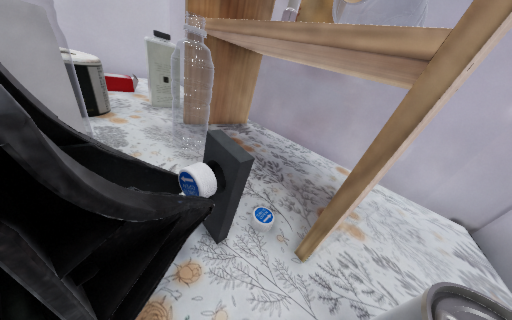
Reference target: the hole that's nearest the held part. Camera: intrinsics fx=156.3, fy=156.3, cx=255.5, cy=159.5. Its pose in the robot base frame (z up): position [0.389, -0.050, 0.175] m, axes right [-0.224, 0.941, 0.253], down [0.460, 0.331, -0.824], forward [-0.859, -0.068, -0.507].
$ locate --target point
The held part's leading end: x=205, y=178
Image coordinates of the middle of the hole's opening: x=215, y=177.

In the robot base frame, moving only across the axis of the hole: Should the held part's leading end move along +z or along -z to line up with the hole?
-z
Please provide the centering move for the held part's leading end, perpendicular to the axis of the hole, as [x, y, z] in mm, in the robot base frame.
[0.1, 0.2, -1.8]
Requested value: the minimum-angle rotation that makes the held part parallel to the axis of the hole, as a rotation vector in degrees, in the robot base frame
[0, 0, -10]
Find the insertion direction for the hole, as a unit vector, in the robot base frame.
[-0.85, 0.53, 0.00]
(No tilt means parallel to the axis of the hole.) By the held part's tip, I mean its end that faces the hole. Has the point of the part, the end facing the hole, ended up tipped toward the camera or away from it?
Away from it
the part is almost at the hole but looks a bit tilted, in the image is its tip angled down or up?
its tip is angled up.
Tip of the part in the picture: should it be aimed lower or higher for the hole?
lower
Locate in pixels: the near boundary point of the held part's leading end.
x=214, y=175
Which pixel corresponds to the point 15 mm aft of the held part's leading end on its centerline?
x=189, y=186
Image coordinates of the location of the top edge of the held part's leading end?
x=197, y=162
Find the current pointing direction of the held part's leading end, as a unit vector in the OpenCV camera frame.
[0.56, -0.30, 0.77]
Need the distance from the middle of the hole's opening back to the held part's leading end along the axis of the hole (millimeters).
10.1 mm
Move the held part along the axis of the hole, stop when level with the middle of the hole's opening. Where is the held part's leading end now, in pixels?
x=215, y=175
